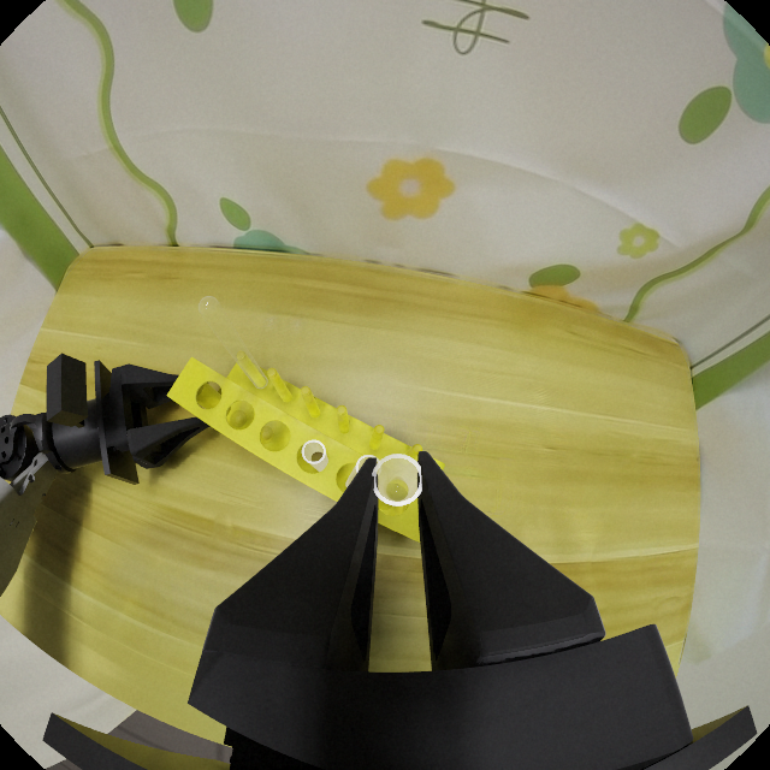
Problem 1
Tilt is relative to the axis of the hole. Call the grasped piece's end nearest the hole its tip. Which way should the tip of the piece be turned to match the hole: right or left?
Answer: Left

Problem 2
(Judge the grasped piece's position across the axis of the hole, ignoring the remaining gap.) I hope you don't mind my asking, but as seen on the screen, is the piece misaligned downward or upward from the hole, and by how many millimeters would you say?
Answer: Upward, 6.2 mm

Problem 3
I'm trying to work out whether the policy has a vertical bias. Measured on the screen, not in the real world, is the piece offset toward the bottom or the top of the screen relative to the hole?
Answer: Top

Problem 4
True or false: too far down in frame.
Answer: False
